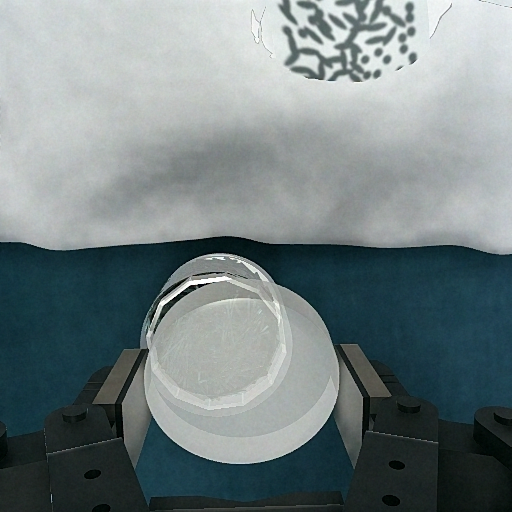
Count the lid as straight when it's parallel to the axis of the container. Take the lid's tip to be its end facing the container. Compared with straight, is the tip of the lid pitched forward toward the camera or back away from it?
The tip is pitched forward toward the camera.

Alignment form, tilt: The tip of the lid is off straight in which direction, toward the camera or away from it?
The tip is off straight by 10° toward the camera.

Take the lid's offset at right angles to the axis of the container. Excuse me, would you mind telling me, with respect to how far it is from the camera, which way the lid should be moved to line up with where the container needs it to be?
Farther from the camera

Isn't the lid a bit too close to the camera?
Yes

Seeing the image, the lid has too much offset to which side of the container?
The right

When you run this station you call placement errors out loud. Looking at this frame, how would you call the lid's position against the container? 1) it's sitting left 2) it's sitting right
2

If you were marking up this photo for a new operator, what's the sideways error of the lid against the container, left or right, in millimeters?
Right, 8.3 mm
